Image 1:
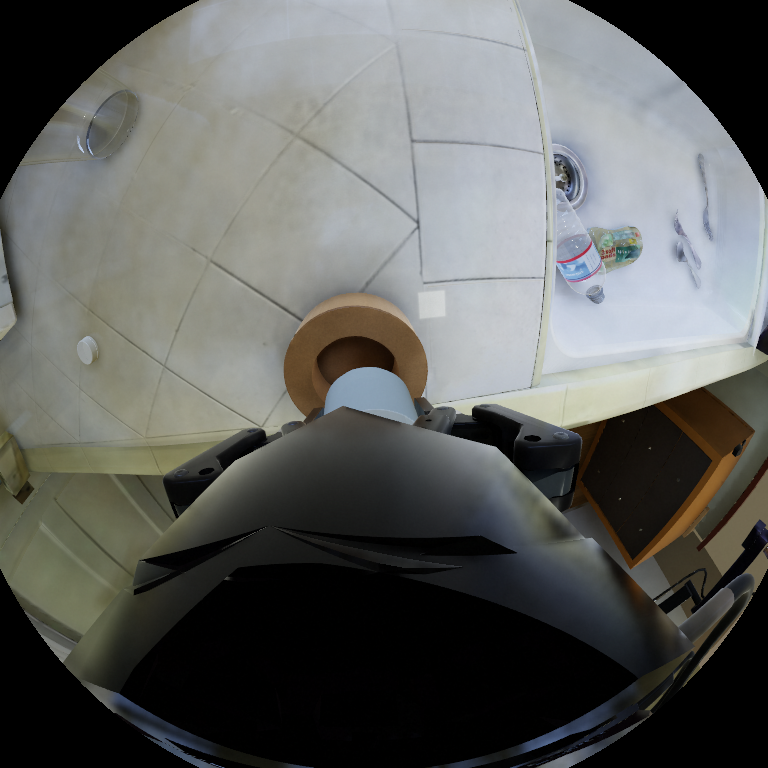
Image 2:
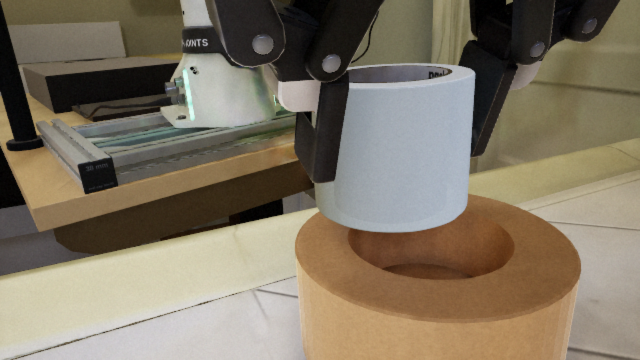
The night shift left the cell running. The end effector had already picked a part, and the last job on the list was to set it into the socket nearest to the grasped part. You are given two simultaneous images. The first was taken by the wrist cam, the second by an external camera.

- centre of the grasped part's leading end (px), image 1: (368,405)
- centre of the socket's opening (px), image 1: (355,377)
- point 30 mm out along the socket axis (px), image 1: (355,402)
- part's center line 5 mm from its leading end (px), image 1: (368,409)
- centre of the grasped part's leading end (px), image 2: (389,198)
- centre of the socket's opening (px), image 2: (427,235)
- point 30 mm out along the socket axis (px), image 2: (430,157)
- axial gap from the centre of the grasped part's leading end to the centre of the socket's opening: 10 mm
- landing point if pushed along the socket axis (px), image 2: (389,222)
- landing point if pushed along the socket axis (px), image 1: (367,397)
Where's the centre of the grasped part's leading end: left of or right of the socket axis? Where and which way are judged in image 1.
right
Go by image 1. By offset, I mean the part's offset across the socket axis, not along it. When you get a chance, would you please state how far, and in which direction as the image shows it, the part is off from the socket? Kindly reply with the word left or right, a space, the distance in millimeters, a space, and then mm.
right 8 mm
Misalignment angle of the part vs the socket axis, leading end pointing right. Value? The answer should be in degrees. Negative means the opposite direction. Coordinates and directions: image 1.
-1
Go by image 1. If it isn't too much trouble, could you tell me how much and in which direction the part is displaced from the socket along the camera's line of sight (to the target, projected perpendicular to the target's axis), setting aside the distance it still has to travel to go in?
16 mm away from the camera
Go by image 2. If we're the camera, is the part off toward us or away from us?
away from us
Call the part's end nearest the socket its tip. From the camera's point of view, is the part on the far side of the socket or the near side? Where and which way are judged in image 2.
The far side
